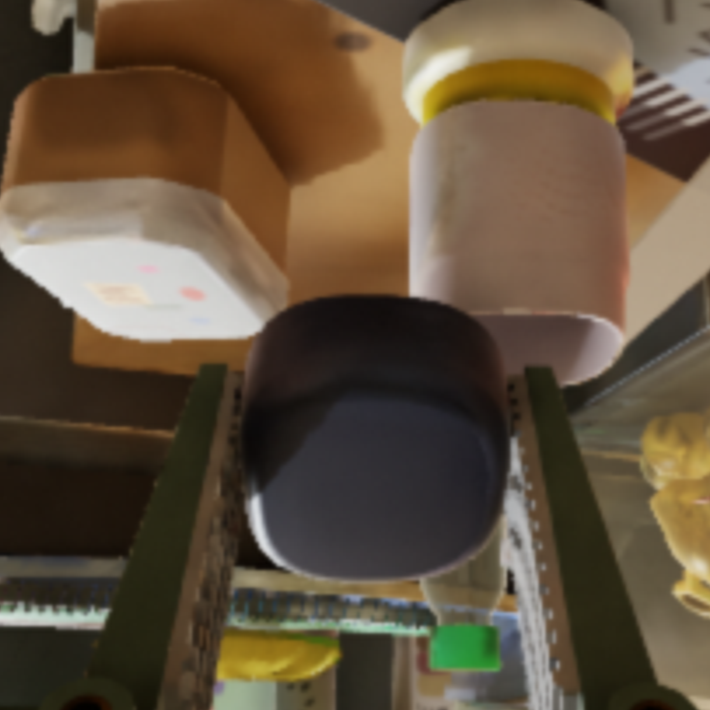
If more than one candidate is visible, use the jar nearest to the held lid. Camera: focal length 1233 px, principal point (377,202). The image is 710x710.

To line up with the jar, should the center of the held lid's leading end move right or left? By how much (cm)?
2.6 cm right
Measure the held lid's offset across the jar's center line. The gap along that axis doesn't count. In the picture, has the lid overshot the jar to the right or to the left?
It has overshot to the left.
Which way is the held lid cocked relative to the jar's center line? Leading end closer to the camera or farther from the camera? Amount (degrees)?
24 degrees farther
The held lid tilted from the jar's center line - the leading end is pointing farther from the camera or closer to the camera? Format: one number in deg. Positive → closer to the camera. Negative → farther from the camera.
-24
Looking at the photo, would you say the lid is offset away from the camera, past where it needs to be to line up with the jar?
No
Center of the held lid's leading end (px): (376,410)
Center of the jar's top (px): (517,354)
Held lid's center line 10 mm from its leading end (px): (376,458)
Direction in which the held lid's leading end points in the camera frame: [-0.01, -0.68, 0.73]
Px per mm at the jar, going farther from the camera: 1.4
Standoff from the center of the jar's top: 1.8 cm
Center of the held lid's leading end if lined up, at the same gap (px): (519,443)
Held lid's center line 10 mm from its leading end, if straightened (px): (374,468)
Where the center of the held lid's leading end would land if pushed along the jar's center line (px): (379,313)
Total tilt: 24 degrees
